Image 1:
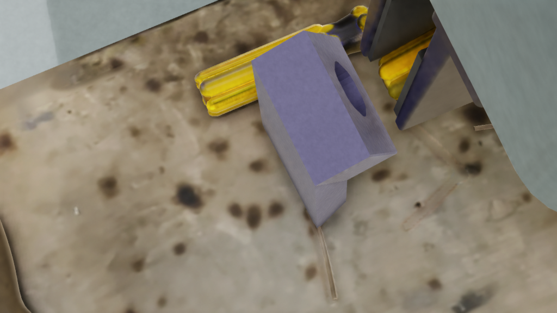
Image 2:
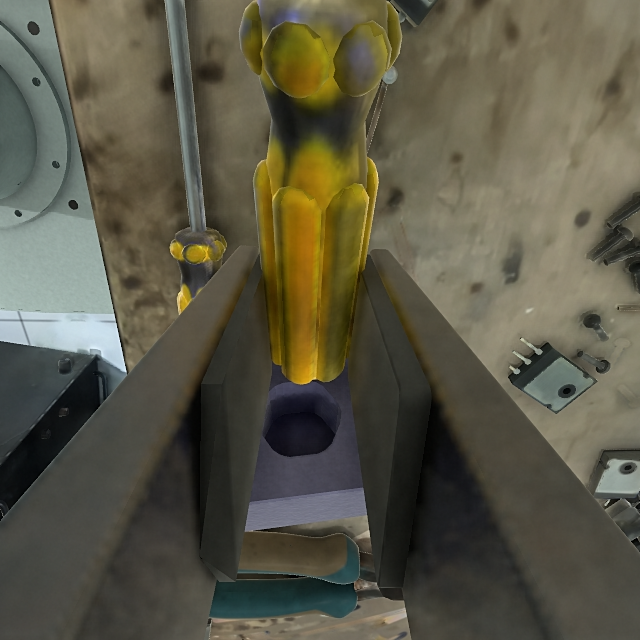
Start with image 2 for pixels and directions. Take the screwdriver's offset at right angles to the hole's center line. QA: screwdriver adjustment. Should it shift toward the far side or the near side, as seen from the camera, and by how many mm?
Near side, 10.4 mm

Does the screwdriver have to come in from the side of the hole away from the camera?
Yes

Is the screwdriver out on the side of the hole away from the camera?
Yes

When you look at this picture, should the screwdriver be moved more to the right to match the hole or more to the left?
left
